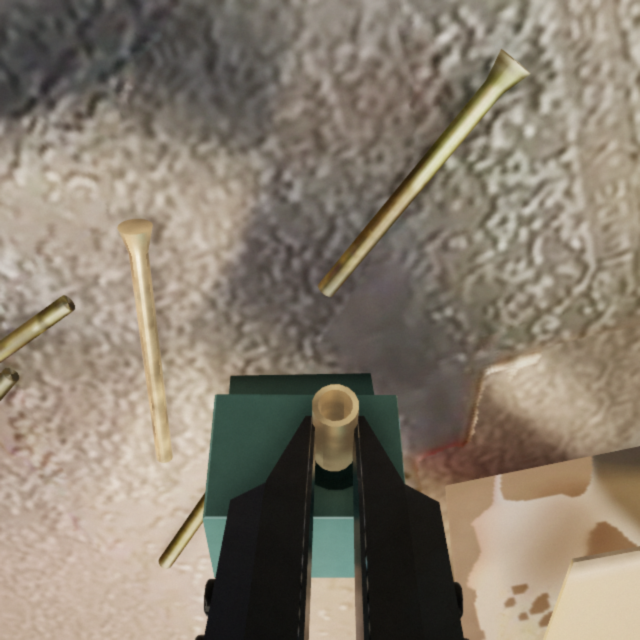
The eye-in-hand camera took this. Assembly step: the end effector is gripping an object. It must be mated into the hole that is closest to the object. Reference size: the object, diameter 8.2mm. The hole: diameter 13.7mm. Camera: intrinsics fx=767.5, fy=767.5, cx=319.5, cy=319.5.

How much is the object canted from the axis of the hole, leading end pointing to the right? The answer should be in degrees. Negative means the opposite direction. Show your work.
Leading end at [334, 451]
20 mm back along its center line: [335, 406]
If it were straight, that would be at [337, 392]
The difference has a component of 1.5 px to the left
At about 5.6 px/mm, that's 1.5 / 5.6 = 0.3 mm
Its back end leans asin(0.3 / 20) = 1° that way, so its leading end points to the right
=> 1
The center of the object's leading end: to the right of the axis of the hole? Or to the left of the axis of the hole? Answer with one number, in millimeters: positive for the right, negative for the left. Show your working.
Leading end at [334, 451], hole at [334, 459]
Gap along the axis ≈ 2.7 mm
Pushed straight in, it lands at [333, 458]
Its miss has a component of 1.1 px to the left
Scale that way ≈ 4.96 px/mm
Offset = 1.1 / 4.96 = 0.2 mm
=> -0.2
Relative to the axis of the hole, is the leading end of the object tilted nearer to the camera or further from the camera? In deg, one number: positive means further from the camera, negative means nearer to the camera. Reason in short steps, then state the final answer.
If it were straight, the object would be seen about 32° from end-on
It's seen about 23° from end-on
Its back end leans 32 - 23 = 9° nearer to the camera, so its leading end points further from the camera
=> 9
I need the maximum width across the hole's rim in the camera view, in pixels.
69 px
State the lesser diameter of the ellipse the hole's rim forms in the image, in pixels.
59 px
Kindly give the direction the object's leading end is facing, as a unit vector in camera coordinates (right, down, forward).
[0.00, 0.54, 0.84]
